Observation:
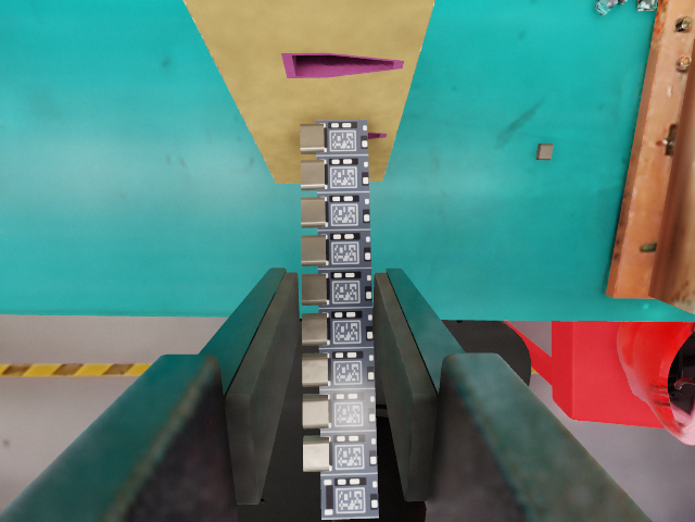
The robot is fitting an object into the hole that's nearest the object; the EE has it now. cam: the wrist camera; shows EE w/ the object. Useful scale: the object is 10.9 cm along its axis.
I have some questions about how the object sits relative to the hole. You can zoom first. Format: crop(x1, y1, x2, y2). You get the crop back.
crop(130, 30, 480, 380)
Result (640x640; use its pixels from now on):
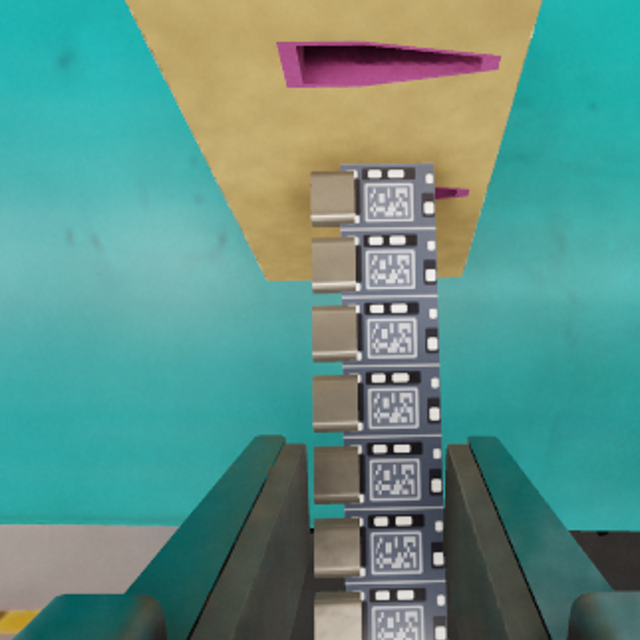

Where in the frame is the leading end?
[372, 165]

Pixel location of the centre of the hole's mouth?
[390, 194]

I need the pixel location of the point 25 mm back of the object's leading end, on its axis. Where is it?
[377, 318]

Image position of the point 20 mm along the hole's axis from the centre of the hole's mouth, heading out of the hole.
[393, 302]

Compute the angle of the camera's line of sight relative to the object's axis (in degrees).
61.7

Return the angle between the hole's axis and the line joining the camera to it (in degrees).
59.8

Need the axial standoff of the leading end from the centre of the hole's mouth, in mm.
0.6

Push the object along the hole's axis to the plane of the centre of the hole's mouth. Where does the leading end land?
[372, 161]

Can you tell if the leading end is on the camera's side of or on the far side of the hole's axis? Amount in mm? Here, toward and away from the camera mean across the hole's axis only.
9.8 mm to the camera's side

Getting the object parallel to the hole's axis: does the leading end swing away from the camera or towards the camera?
Away

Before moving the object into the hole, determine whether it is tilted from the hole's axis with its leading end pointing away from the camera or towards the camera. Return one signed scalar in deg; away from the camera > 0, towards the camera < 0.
-4.3
